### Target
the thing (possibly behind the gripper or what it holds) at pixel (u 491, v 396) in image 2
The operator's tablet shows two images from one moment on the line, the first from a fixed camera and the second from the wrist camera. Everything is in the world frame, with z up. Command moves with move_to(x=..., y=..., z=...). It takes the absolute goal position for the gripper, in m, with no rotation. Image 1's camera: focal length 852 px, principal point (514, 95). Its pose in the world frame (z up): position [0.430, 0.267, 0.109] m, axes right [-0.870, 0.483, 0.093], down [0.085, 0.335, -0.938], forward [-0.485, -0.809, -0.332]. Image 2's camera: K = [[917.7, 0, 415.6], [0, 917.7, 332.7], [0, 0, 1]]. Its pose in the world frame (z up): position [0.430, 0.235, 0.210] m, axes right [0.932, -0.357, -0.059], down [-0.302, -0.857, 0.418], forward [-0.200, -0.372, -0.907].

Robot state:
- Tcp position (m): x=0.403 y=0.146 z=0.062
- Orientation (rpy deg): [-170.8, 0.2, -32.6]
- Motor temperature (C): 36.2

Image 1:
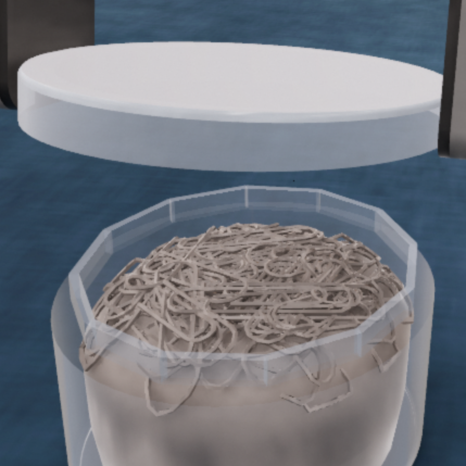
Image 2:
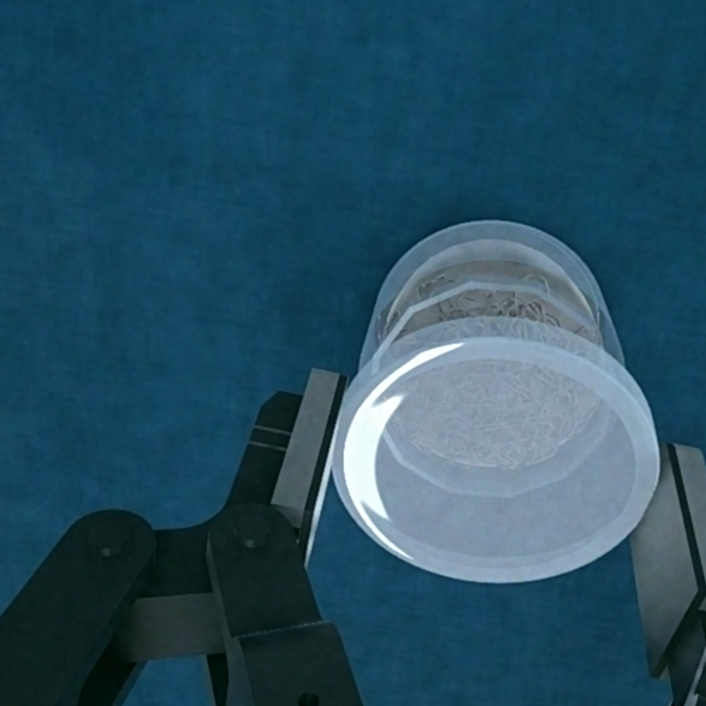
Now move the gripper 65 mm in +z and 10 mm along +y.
move_to(x=0.403, y=0.156, z=0.127)
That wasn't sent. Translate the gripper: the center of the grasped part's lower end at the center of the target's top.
move_to(x=0.402, y=0.144, z=0.036)
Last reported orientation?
[-170.8, 0.2, -32.6]
